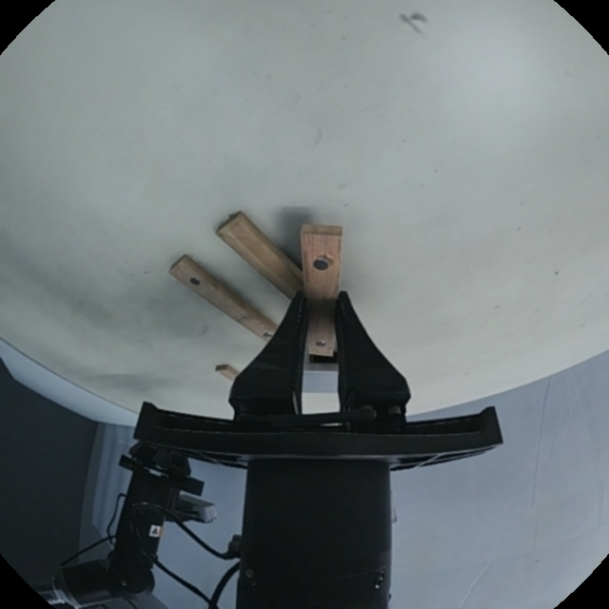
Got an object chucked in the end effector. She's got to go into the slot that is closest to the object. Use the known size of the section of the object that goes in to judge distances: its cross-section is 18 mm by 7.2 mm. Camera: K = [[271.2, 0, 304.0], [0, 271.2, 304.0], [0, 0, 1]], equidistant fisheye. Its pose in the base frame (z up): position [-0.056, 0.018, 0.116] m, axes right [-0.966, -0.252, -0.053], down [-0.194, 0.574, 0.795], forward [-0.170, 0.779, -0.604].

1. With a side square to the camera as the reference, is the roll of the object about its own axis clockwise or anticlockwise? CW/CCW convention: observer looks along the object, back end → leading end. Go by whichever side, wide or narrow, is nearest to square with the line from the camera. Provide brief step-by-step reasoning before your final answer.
Across its leading end, its midline runs from [309, 349] to [333, 352]
Square to the camera, that would run from [309, 350] to [333, 350]
So it's rolled about 7° clockwise
=> clockwise

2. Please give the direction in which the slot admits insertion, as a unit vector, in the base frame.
[-0.29, 0.96, 0.00]

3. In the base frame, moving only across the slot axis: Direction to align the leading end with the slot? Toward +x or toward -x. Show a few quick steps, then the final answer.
Move to the right ≈ 3.3 mm, along [-0.96, -0.29, 0.01]
Move further from the camera ≈ -1.9 mm, along [-0.01, 0.00, -1.00]
x: 3.3 × -0.96 + -1.9 × -0.01 = -3.1 mm
=> -x

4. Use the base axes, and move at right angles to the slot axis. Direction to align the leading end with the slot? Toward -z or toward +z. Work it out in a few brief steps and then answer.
Move to the right ≈ 3.3 mm, along [-0.96, -0.29, 0.01]
Move further from the camera ≈ -1.9 mm, along [-0.01, 0.00, -1.00]
z: 3.3 × 0.01 + -1.9 × -1.0 = 1.9 mm
=> +z

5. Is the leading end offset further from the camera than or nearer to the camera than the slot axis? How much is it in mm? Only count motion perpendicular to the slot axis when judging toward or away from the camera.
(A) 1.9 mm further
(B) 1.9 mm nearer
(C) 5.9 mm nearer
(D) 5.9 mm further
A

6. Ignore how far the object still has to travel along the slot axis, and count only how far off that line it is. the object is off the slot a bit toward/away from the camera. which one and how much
away, 1.9 mm

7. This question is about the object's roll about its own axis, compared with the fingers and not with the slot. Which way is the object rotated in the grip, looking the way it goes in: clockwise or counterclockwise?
clockwise

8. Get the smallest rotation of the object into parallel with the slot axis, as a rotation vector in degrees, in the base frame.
[0, 0, 0]

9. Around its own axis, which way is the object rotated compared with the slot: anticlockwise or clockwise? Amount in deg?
7° clockwise

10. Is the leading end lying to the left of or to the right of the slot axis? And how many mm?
3.3 mm left

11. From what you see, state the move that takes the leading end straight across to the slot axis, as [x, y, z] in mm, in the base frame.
[-3.2, -1.0, 2.0]
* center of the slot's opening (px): [325, 357]
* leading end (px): [321, 350]
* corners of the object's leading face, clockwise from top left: [309, 345], [333, 347], [332, 356], [308, 353]
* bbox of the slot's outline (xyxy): [312, 352, 338, 362]
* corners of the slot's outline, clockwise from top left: [312, 352], [338, 352], [338, 362], [312, 362]
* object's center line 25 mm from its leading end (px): [321, 333]
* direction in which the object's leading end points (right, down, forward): [0.05, 0.61, 0.79]
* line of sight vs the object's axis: 28°
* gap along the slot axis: 6.7 mm
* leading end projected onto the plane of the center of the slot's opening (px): [321, 355]
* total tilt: 0°
